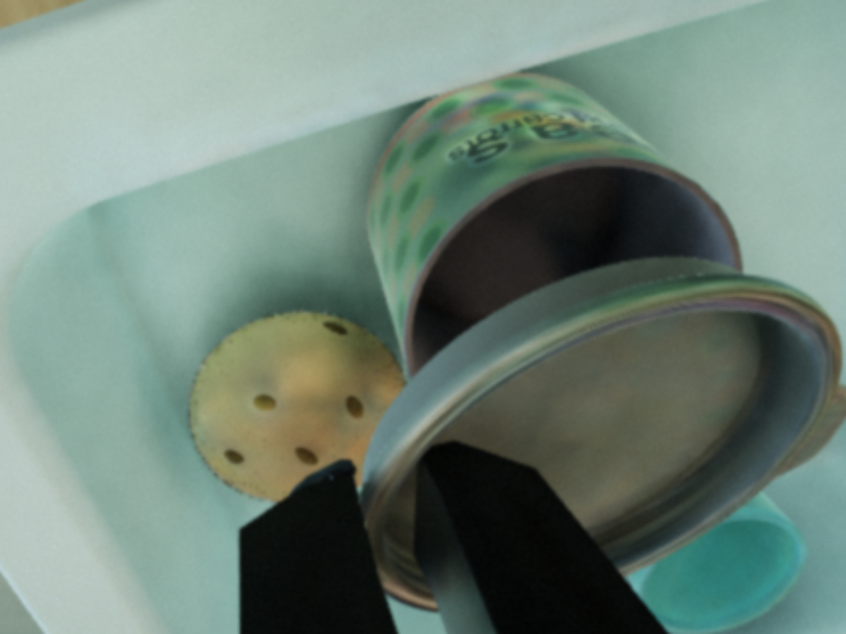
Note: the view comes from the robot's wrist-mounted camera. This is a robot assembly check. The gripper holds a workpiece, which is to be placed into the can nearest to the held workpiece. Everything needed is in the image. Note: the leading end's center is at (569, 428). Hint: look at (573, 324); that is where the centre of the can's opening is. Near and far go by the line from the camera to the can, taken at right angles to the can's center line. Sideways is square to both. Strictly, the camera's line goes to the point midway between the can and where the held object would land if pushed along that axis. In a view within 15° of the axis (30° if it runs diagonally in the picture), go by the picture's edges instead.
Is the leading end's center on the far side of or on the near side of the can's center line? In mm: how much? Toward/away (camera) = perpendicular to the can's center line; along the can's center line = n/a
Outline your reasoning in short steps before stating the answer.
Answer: Leading end at (569, 428), can at (573, 324)
Gap along the axis ≈ 40.9 mm
Pushed straight in, it lands at (494, 288)
Its miss has a component of 70.5 px to the near side
Scale that way ≈ 4.64 px/mm
Offset = 70.5 / 4.64 = 15.2 mm
Answer: 15.2 mm to the near side

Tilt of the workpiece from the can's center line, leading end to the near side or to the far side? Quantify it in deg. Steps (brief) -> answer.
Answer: If it were straight, the workpiece would be seen about 42° from end-on
It's seen about 59° from end-on
Its rear end leans 59 - 42 = 17° to the far side, so its leading end points to the near side
Answer: 17° to the near side

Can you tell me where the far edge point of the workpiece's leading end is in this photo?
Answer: (620, 507)

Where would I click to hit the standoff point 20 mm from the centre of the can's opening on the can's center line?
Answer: (612, 385)
